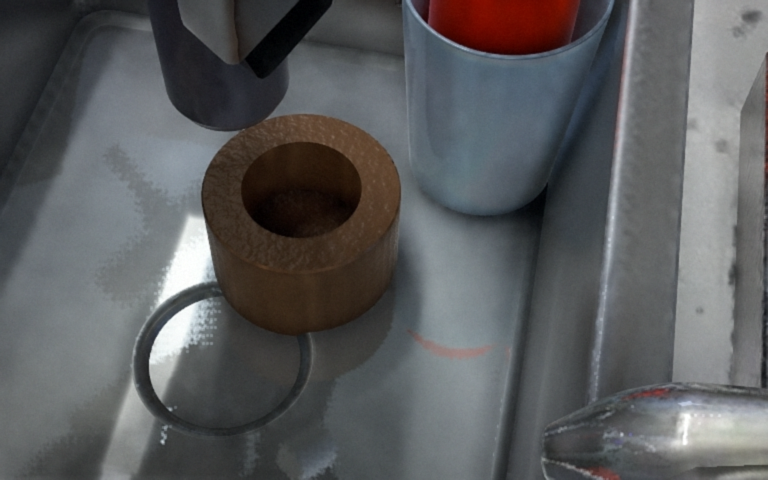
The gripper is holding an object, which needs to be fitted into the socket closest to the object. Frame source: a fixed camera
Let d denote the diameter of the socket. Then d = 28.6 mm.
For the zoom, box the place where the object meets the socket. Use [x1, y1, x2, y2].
[60, 0, 480, 420]
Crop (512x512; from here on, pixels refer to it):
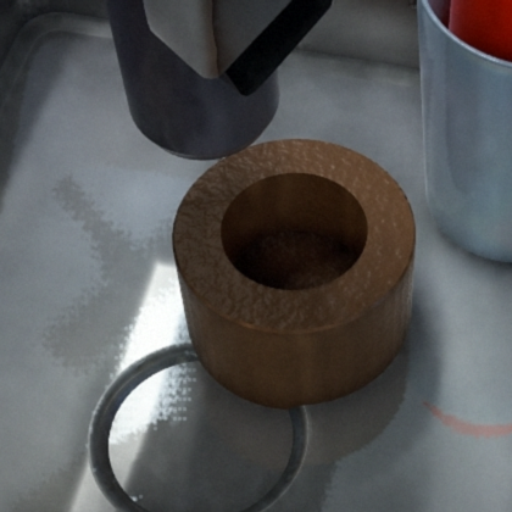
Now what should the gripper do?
Shift the object 14.3 mm right and 14.4 mm toward the camera. Then guide it straight in.
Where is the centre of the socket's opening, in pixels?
(294, 229)
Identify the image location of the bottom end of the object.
(206, 110)
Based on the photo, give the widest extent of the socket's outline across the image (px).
147 px
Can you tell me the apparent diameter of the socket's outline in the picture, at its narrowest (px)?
117 px
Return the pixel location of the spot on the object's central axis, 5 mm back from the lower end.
(204, 92)
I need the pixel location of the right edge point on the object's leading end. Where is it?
(273, 104)
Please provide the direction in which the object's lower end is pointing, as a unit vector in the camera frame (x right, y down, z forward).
[-0.02, 0.54, 0.84]
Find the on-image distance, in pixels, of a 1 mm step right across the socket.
5.2
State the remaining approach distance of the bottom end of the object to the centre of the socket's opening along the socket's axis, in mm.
20.2 mm
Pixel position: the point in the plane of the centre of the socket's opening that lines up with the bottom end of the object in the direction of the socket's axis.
(215, 179)
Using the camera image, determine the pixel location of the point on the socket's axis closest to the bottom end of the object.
(290, 162)
